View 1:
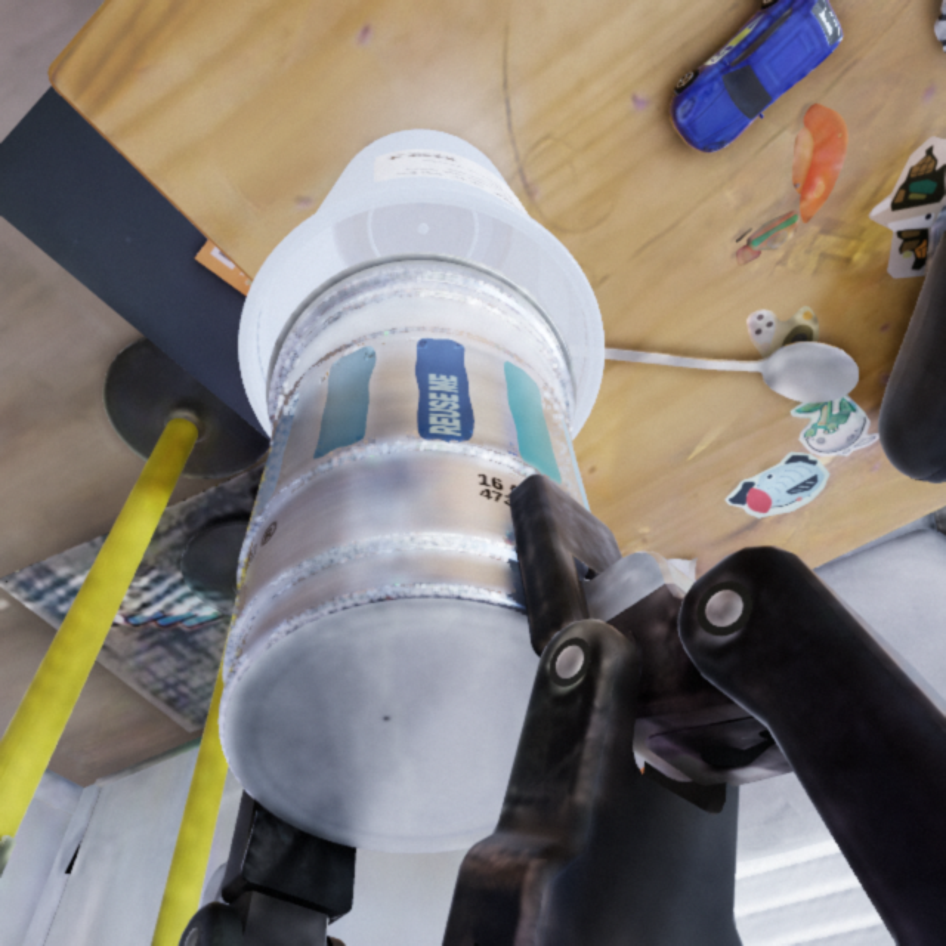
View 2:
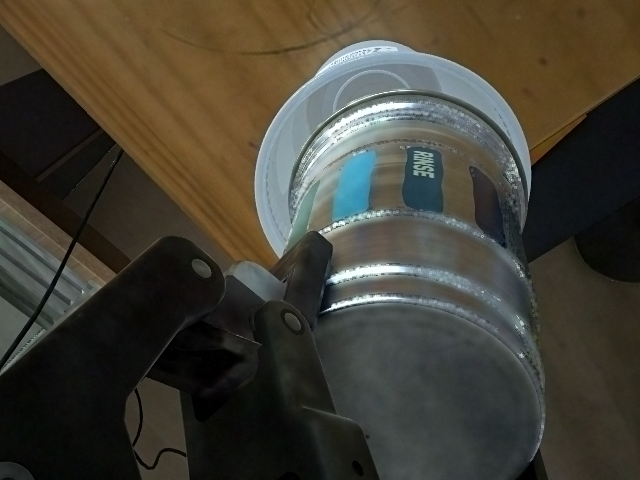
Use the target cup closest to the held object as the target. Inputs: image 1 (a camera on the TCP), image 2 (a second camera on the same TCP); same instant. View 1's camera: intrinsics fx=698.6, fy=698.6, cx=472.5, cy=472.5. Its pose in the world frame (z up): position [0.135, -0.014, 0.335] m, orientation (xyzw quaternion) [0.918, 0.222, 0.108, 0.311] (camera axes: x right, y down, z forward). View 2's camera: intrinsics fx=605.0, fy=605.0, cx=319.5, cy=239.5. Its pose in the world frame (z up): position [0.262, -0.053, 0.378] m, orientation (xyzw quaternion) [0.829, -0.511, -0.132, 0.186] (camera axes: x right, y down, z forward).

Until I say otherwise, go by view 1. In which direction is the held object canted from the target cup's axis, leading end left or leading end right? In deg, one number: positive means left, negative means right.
0
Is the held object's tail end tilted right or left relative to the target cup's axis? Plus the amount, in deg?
0°
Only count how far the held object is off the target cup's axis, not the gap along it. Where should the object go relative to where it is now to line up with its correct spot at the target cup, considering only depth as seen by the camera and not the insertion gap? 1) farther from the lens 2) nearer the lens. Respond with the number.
2
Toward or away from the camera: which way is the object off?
Away from the camera
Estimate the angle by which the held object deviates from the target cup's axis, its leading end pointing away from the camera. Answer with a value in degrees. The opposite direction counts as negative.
6
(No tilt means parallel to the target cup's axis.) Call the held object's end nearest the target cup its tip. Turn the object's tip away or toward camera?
toward
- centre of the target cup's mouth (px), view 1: (424, 374)
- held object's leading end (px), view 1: (423, 406)
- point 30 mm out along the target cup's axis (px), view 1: (425, 427)
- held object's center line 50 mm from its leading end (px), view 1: (423, 495)
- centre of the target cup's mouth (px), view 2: (391, 194)
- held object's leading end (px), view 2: (404, 206)
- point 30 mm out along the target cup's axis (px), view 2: (397, 224)
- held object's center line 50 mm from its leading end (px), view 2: (402, 266)
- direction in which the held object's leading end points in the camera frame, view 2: [0.14, -0.45, 0.88]
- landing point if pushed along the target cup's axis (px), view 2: (401, 195)
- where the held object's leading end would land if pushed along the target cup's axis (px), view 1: (423, 386)
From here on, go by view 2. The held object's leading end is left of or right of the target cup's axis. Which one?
right
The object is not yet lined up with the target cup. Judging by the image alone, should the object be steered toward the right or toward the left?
Toward the left
